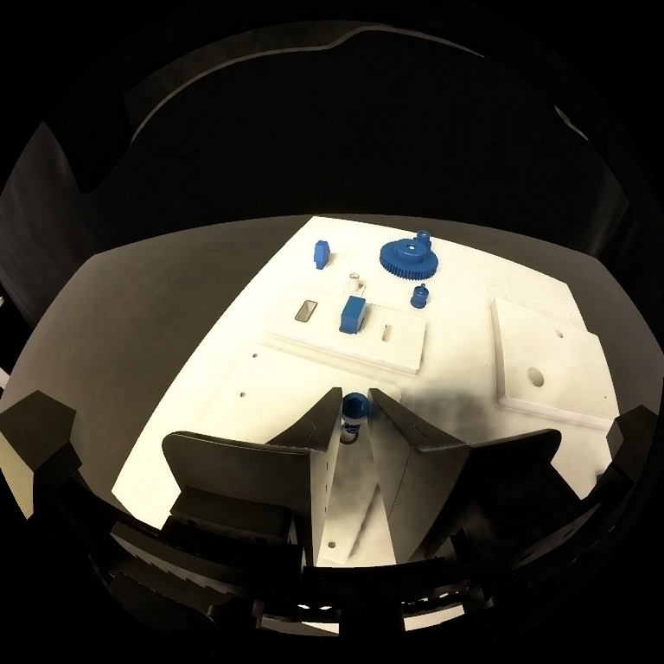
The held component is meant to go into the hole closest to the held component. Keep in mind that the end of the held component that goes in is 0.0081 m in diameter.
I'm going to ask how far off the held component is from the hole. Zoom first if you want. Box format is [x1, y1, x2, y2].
[290, 380, 390, 480]
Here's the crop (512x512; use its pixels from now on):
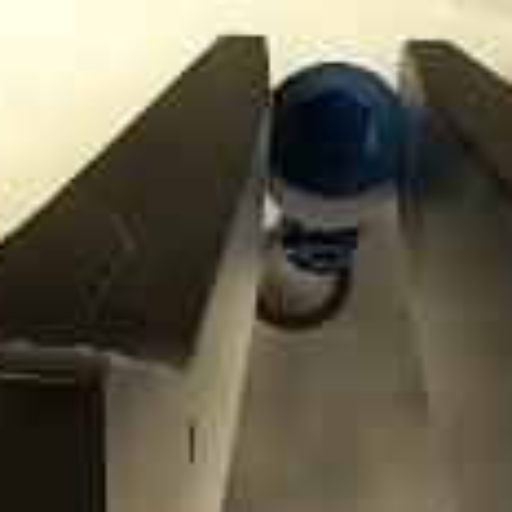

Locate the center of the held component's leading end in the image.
(318, 236)

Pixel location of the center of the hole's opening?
(295, 276)

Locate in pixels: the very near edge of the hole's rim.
(289, 314)

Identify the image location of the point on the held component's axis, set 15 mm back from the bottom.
(326, 184)

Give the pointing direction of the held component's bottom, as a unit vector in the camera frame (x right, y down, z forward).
[0.02, 0.65, 0.76]

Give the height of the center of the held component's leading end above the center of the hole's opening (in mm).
10.9

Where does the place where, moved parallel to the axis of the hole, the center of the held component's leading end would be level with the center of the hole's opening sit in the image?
(314, 265)

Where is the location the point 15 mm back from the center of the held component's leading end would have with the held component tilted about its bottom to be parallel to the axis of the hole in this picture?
(326, 187)

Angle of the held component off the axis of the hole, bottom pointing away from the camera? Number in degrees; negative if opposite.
-1

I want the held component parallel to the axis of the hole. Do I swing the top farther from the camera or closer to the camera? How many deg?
1° closer

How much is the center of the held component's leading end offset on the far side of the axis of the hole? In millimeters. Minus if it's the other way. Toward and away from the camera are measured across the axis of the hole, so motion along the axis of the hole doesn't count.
1.5
